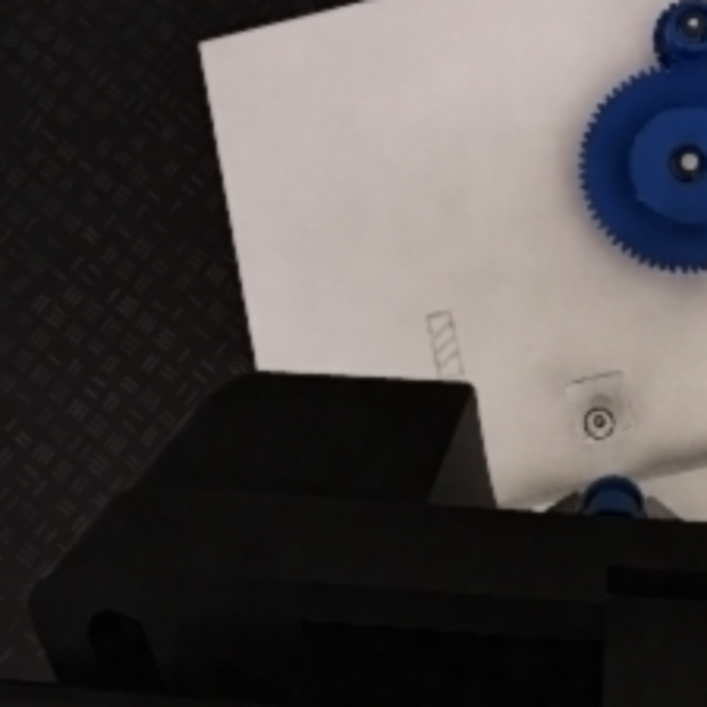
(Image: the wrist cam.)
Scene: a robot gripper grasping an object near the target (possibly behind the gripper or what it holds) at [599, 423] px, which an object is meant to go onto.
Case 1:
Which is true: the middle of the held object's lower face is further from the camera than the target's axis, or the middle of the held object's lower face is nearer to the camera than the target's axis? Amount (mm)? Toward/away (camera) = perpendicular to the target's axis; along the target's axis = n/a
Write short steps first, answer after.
Leading end at [613, 507], target at [599, 423]
Gap along the axis ≈ 32.8 mm
Pushed straight on, it lands at [615, 456]
Its miss has a component of 31.1 px further from the camera
Scale that way ≈ 3.79 px/mm
Offset = 31.1 / 3.79 = 8.2 mm
Answer: Further, 8.2 mm

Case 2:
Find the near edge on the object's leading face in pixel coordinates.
[615, 474]

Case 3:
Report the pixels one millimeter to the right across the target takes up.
3.6
